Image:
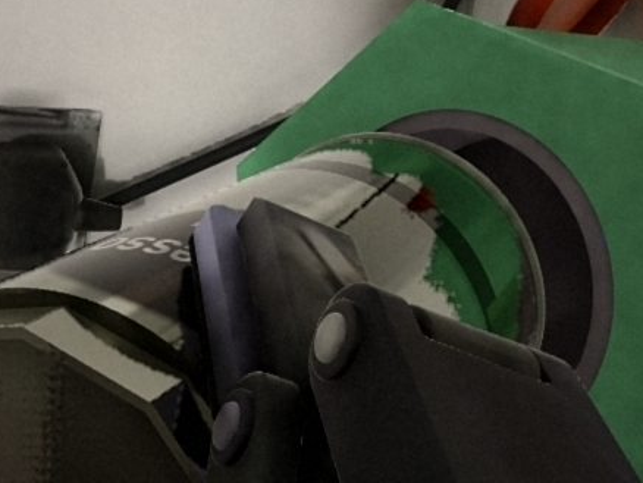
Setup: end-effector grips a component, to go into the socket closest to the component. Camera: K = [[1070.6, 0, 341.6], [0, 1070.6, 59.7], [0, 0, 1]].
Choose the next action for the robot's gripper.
Tilt the component's rear end 13.8 degrees toward the top of the picture and 8.0 degrees away from the viewer, pivoting on its leading end. Then slide it straight in.
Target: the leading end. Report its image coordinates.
(386, 290)
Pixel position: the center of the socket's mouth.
(443, 282)
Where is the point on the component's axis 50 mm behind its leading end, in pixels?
(296, 365)
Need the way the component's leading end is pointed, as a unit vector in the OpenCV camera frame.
[0.38, -0.09, 0.92]
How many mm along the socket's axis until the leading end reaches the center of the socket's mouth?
27.3 mm
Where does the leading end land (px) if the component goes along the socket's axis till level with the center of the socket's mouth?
(441, 283)
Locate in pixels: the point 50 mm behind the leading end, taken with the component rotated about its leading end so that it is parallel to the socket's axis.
(255, 306)
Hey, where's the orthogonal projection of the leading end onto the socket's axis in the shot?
(389, 289)
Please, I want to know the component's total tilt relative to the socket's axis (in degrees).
15.9 degrees
